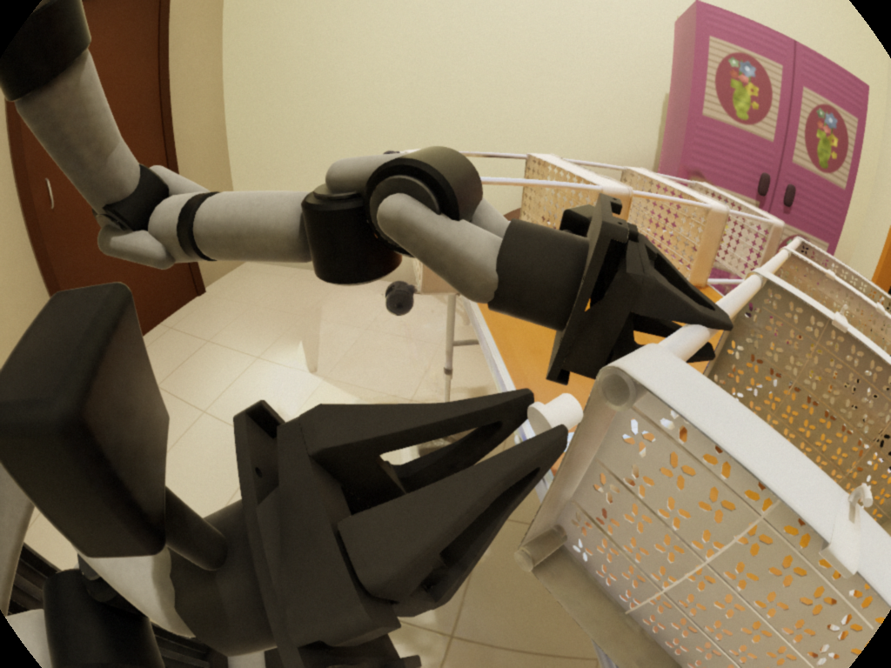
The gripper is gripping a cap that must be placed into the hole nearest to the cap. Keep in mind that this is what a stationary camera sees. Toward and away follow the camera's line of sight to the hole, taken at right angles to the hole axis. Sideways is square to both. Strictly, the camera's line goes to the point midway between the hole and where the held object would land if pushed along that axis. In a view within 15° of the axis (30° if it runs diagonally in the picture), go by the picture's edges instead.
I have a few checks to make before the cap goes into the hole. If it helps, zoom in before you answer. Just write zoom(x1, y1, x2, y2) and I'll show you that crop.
zoom(510, 320, 670, 480)
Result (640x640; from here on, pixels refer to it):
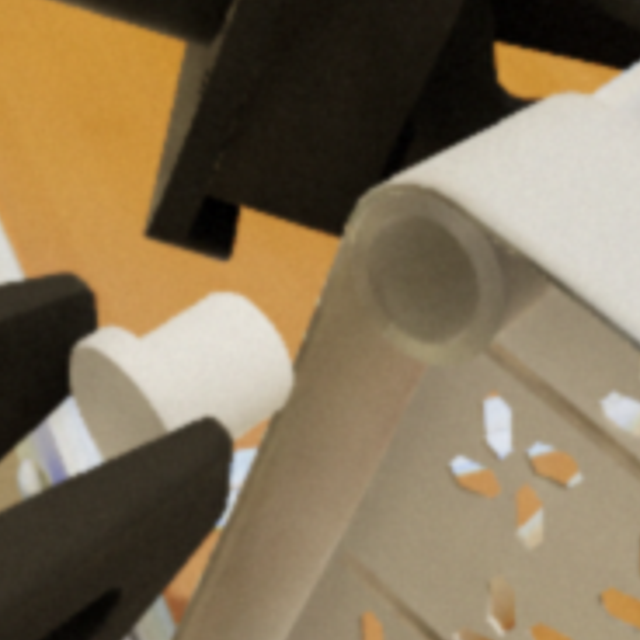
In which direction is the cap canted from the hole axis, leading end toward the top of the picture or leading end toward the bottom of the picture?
Up
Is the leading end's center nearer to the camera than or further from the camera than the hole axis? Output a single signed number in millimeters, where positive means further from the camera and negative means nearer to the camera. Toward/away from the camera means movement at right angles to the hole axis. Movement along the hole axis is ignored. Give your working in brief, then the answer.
Leading end at x=252, y=346, hole at x=422, y=280
Gap along the axis ≈ 16.4 mm
Pushed straight in, it lands at x=354, y=282
Its miss has a component of 59.5 px further from the camera
Scale that way ≈ 7.1 px/mm
Offset = 59.5 / 7.1 = 8.4 mm
=> 8.4
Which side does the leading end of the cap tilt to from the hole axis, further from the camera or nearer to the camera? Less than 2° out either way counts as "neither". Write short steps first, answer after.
Leading end at x=252, y=346
10 mm back along its center line: x=172, y=399
If it were straight, that would be at x=181, y=388
The difference has a component of 15.9 px further from the camera
At about 6.48 px/mm, that's 15.9 / 6.48 = 2.5 mm
Its back end leans asin(2.5 / 10) = 14° that way, so its leading end points nearer to the camera
=> Nearer
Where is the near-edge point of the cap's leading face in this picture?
x=279, y=329
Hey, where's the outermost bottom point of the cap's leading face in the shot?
x=288, y=402
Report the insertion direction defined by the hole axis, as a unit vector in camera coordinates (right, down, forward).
[0.85, -0.28, 0.45]
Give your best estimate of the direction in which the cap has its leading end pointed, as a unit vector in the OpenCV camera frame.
[0.87, -0.42, 0.25]
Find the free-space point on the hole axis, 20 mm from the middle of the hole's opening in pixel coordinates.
x=297, y=363
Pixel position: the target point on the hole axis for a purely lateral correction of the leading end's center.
x=321, y=347
